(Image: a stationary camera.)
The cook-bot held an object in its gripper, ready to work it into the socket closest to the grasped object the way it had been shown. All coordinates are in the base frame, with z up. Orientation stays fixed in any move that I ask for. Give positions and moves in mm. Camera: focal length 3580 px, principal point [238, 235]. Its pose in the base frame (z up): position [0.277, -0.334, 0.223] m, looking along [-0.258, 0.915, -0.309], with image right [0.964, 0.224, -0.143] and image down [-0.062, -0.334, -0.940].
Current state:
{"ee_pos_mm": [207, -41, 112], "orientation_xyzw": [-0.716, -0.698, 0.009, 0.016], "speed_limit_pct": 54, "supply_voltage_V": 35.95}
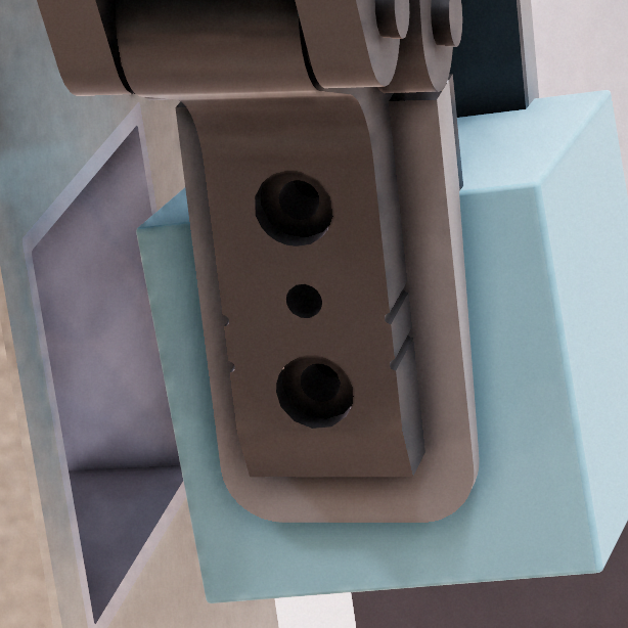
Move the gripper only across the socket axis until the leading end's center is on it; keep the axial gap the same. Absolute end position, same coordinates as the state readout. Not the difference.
[207, -41, 112]

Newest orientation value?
[-0.716, -0.698, 0.009, 0.016]
